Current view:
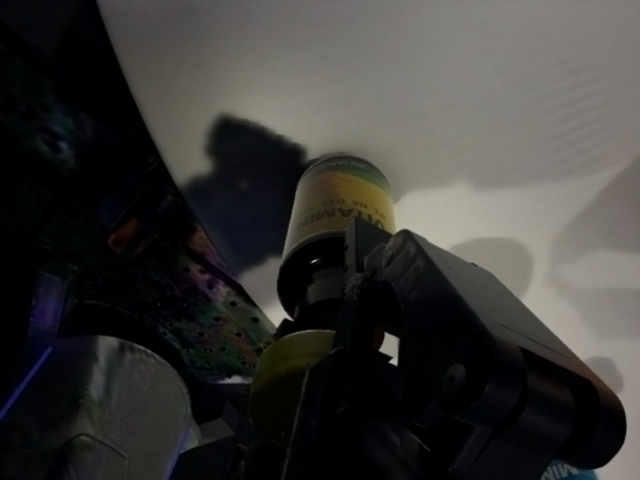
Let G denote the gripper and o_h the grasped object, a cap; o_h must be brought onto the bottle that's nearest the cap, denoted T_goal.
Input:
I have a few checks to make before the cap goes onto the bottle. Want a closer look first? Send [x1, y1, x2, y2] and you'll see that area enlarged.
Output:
[210, 240, 430, 460]
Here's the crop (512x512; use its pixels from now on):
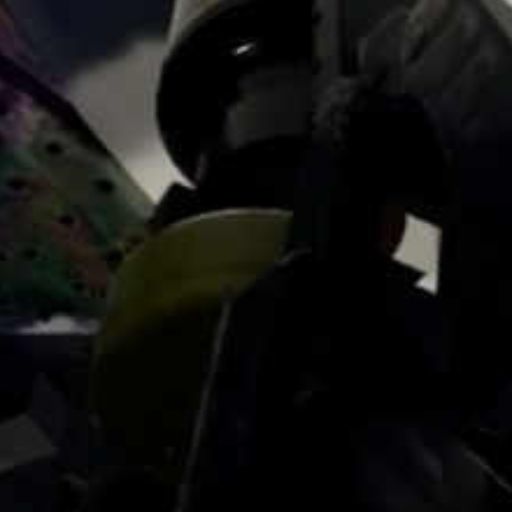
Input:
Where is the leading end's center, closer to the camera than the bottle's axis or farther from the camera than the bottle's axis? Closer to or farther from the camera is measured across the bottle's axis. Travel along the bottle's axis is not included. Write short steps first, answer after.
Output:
Leading end at (258, 321), bottle at (298, 218)
Gap along the axis ≈ 24.8 mm
Pushed straight on, it lands at (267, 192)
Its miss has a component of 24.4 px closer to the camera
Scale that way ≈ 5.01 px/mm
Offset = 24.4 / 5.01 = 4.9 mm
=> closer
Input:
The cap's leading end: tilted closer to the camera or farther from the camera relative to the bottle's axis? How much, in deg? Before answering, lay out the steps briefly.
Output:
If it were straight, the cap would be seen about 48° from end-on
It's seen about 49° from end-on
Its rear end leans 49 - 48 = 1° farther from the camera, so its leading end points closer to the camera
=> closer, 1°
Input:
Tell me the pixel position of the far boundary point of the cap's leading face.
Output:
(253, 418)
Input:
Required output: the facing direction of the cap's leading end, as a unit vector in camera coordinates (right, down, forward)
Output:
[0.04, -0.54, 0.84]
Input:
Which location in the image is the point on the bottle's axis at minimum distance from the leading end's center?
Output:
(293, 349)
